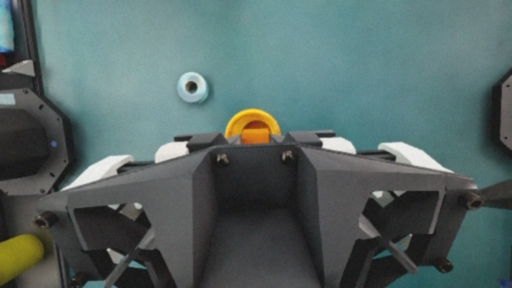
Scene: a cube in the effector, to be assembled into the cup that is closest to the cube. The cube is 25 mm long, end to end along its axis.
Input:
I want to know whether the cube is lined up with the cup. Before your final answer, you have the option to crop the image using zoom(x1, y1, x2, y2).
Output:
zoom(210, 90, 310, 190)
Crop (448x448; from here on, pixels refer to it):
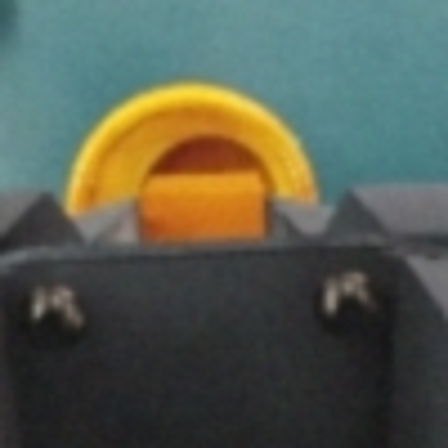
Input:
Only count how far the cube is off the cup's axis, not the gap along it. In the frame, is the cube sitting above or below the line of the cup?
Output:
Below
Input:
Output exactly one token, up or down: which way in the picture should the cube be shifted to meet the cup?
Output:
up
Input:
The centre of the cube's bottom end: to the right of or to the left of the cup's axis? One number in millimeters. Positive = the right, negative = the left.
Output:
4
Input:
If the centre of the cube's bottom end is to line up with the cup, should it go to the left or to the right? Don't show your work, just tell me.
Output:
left
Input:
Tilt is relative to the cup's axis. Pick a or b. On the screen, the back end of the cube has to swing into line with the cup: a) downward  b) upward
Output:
b
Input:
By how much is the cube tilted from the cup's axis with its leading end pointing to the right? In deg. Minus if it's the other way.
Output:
-3
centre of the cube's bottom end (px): x=206, y=227
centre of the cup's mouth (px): x=189, y=214
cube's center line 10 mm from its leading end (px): x=205, y=236
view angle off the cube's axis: 11°
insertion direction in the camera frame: [0.08, -0.07, 0.99]
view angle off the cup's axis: 6°
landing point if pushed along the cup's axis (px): x=207, y=226
